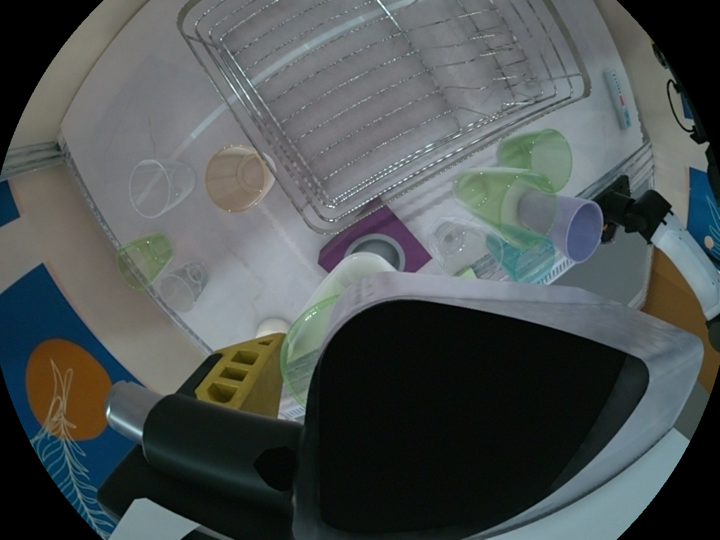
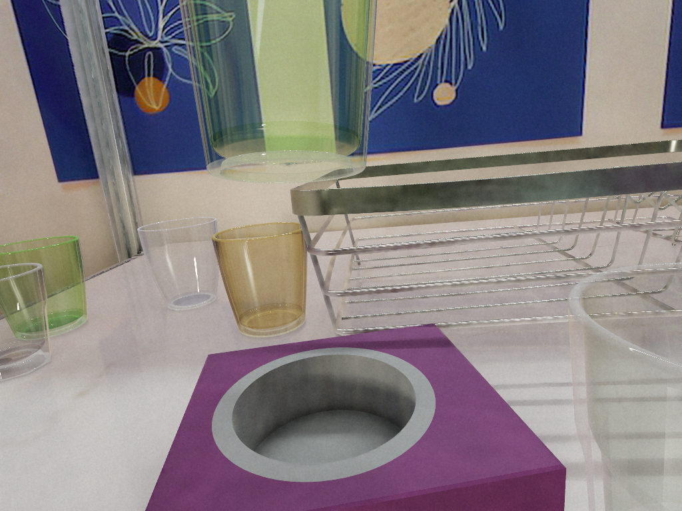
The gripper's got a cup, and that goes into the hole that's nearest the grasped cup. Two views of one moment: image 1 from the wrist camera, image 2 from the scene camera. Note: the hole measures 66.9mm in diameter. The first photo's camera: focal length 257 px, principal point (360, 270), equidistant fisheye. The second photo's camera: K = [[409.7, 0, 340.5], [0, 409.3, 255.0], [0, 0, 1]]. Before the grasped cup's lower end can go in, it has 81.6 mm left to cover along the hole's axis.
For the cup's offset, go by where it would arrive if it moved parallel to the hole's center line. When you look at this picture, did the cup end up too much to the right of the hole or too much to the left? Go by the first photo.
left
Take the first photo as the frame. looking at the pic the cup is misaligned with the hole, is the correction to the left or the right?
to the right
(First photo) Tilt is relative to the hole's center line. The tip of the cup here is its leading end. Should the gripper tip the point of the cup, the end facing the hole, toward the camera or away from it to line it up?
Toward the camera
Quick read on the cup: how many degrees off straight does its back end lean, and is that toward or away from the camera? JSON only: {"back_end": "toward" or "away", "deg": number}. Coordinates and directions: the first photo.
{"back_end": "toward", "deg": 11}
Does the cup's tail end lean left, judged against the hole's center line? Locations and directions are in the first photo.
Yes
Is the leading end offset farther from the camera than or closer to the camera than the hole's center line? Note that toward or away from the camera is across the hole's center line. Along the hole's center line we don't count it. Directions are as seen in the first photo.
Closer
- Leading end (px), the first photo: (363, 282)
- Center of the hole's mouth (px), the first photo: (374, 263)
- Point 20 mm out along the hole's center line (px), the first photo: (376, 270)
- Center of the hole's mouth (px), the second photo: (324, 397)
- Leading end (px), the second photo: (288, 173)
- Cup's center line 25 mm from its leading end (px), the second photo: (285, 107)
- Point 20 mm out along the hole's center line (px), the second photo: (318, 348)
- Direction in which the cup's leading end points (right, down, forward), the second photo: [0.04, 1.00, 0.05]
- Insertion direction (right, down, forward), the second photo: [0.09, 0.97, 0.24]
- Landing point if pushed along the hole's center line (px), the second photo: (310, 363)
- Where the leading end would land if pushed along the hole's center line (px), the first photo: (358, 251)
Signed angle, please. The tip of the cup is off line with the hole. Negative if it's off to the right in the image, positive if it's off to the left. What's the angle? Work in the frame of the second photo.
4°
